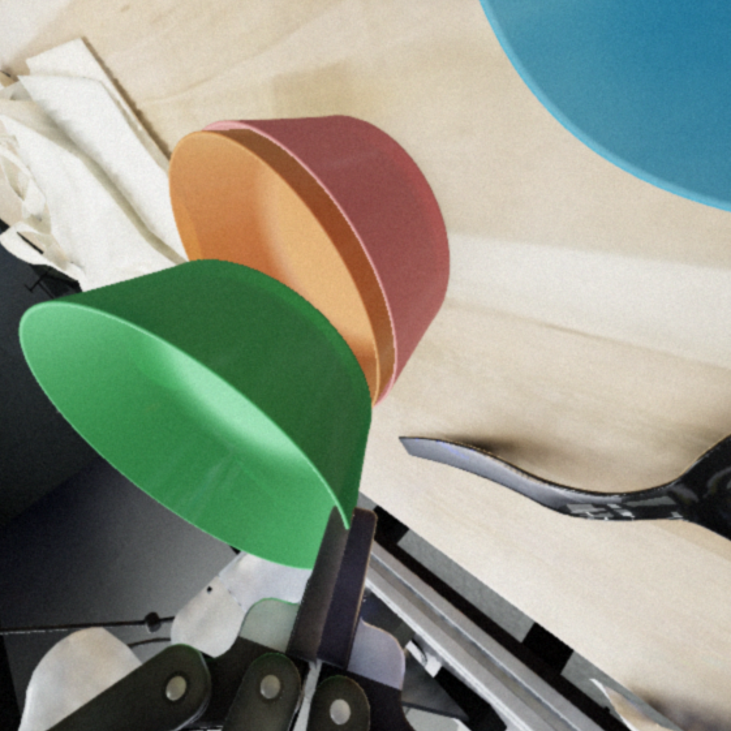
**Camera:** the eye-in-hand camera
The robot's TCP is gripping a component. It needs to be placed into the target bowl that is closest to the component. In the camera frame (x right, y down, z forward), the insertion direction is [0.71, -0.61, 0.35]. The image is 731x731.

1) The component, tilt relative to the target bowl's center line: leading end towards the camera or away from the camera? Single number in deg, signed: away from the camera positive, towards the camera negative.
18
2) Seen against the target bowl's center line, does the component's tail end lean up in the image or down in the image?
Down
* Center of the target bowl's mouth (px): (266, 305)
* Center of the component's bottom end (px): (260, 375)
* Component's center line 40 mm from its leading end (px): (196, 449)
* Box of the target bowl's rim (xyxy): [172, 134, 377, 419]
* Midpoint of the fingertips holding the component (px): (353, 522)
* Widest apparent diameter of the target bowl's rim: 323 px
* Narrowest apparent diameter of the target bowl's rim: 132 px
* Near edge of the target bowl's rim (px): (331, 242)
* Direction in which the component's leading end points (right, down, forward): [0.45, -0.68, 0.58]
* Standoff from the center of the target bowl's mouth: 19.8 mm
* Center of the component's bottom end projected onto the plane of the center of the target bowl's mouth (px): (296, 347)
